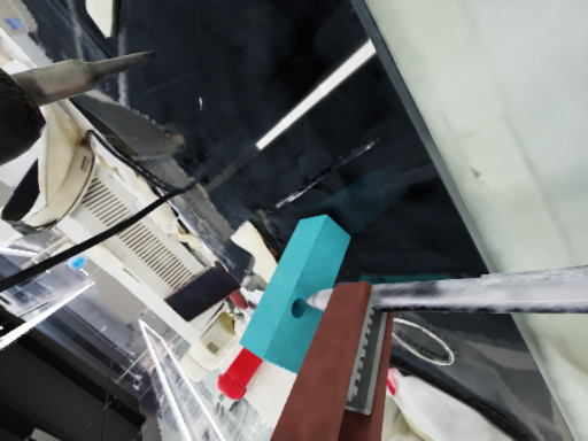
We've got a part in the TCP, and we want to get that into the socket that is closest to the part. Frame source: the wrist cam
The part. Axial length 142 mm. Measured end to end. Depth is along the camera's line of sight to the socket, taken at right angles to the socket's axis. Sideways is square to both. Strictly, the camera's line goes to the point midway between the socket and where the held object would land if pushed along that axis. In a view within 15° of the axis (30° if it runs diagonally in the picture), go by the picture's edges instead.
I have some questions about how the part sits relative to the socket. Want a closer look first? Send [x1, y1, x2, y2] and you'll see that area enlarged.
[260, 230, 380, 350]
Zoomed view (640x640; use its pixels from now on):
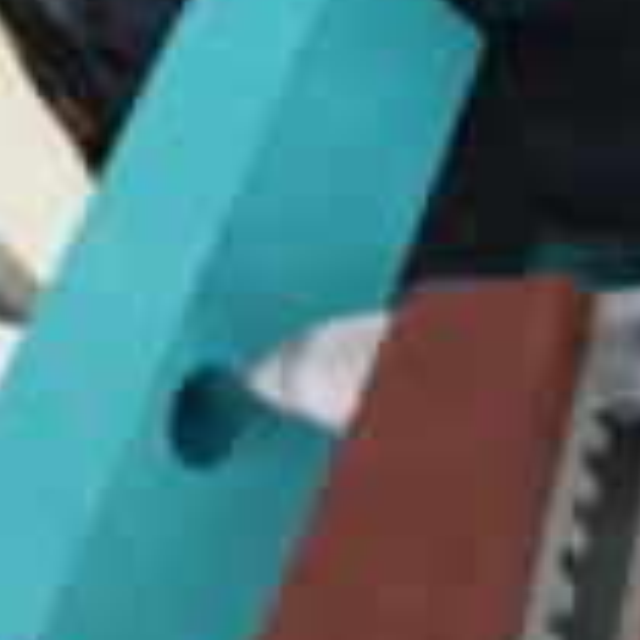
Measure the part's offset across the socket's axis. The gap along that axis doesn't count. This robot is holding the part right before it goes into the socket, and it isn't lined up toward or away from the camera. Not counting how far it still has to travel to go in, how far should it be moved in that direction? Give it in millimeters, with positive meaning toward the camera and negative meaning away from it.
+2.6 mm
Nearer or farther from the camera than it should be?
farther
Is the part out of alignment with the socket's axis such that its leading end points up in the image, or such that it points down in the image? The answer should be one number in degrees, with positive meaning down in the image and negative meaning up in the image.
9
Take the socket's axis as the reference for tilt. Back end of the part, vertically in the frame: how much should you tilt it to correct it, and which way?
9°, down
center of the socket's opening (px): (207, 416)
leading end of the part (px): (249, 377)
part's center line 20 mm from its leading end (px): (375, 372)
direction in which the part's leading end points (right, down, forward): [-0.58, 0.28, 0.77]
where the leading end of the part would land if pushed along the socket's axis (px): (235, 374)
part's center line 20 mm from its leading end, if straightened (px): (377, 405)
